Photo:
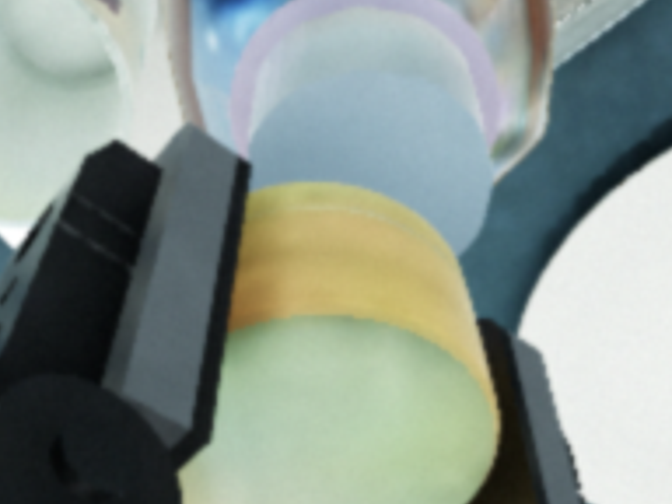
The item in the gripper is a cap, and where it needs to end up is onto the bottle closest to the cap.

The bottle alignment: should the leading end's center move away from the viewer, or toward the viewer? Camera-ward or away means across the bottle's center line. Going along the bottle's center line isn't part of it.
toward
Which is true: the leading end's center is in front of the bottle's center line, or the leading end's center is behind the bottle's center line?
behind
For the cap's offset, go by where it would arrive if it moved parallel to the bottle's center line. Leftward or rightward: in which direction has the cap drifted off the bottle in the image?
Leftward
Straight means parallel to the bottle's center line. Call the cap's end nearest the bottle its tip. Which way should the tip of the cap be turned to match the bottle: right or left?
Right
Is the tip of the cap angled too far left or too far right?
Too far left
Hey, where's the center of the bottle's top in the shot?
(368,186)
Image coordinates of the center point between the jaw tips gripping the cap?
(311,337)
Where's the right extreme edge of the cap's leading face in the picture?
(466,311)
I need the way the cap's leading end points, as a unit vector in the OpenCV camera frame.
[-0.07, -0.41, 0.91]
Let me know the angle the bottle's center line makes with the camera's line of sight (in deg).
29
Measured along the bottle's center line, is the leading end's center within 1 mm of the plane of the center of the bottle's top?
no
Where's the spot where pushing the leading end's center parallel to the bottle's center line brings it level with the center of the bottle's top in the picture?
(313,262)
